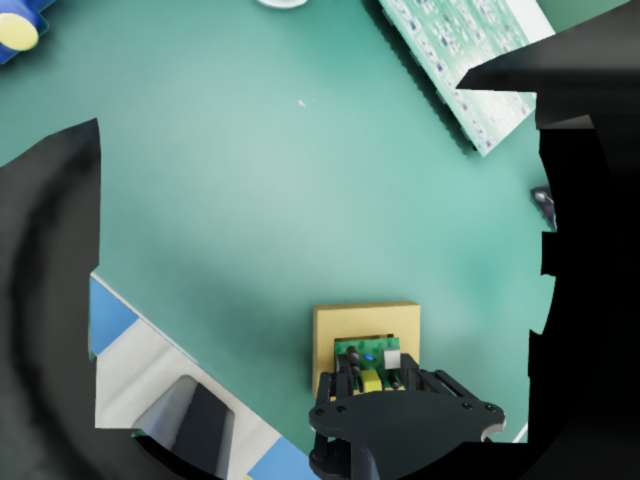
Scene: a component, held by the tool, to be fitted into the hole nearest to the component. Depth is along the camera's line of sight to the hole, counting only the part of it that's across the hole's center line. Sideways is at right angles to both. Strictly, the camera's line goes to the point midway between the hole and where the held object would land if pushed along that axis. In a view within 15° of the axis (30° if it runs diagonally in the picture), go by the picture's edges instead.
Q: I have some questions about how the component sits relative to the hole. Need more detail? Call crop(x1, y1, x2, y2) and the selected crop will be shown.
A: crop(310, 290, 440, 420)
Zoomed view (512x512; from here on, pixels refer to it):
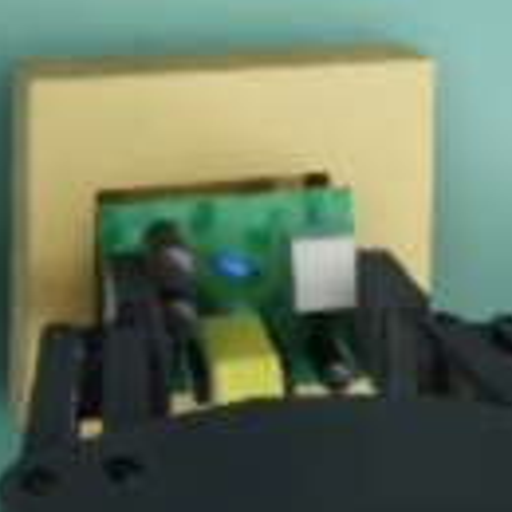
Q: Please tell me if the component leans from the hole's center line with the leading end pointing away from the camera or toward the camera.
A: Away
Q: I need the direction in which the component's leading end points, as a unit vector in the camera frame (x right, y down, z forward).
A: [-0.02, 0.02, 1.00]
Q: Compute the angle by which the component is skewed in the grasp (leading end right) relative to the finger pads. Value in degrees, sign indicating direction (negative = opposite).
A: 0
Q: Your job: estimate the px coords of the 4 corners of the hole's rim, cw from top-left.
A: (95, 190), (330, 172), (326, 353), (93, 381)
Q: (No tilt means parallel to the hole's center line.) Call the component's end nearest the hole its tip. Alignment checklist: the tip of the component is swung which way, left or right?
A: right
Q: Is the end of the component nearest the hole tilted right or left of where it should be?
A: right
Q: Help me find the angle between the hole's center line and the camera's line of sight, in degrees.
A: 34°
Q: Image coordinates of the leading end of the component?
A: (229, 290)
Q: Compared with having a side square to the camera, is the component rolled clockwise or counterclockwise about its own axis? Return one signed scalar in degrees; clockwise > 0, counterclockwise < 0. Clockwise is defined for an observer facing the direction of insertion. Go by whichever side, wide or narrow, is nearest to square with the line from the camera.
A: 21
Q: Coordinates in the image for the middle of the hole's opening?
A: (214, 274)
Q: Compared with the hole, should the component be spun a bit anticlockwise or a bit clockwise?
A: clockwise
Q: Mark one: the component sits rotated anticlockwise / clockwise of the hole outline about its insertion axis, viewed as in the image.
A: anticlockwise
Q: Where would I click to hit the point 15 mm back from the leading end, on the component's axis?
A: (247, 329)
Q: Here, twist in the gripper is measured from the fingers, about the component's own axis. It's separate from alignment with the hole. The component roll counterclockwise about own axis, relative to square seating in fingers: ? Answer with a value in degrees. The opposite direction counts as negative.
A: 3
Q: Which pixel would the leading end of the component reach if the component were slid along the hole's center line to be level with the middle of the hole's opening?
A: (213, 271)
